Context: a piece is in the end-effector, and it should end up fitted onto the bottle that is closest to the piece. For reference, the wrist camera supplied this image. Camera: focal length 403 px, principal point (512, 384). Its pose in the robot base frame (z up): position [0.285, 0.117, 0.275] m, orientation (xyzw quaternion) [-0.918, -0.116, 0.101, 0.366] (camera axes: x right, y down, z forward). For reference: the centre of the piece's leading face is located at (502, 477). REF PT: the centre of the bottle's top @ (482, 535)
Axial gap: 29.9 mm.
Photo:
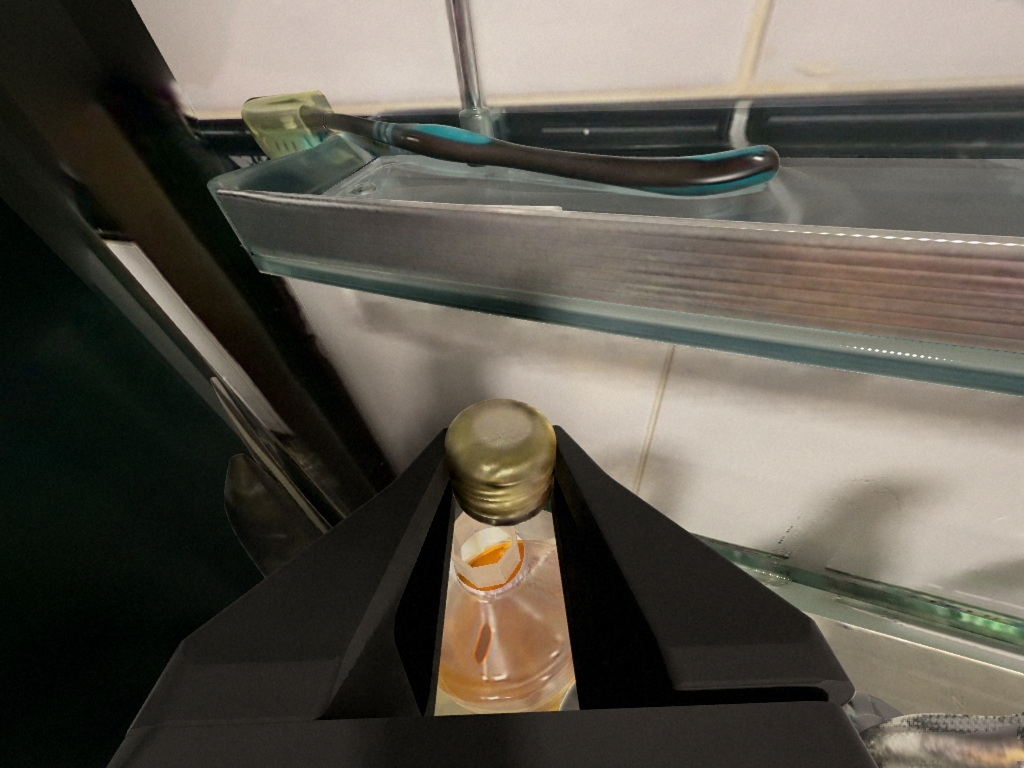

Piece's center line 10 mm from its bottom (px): (502, 457)
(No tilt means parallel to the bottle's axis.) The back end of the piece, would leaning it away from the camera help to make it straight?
Yes
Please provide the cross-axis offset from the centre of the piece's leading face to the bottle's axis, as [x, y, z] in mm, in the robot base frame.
[-9.0, -5.9, 0.0]
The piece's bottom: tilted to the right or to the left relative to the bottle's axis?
Left
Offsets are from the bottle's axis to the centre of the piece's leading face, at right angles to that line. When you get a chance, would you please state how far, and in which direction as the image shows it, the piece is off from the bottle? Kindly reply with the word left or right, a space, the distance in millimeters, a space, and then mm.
right 11 mm
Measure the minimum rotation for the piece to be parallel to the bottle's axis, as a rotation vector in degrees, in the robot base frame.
[1, -6, 0]
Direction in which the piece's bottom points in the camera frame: [-0.01, 0.69, 0.72]
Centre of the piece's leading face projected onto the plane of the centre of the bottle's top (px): (513, 525)
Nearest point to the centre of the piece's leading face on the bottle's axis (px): (465, 488)
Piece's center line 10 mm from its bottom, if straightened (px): (498, 457)
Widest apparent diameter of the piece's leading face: 103 px
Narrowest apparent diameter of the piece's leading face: 90 px
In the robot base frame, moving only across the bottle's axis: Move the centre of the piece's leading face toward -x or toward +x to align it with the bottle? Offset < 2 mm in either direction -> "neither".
-x
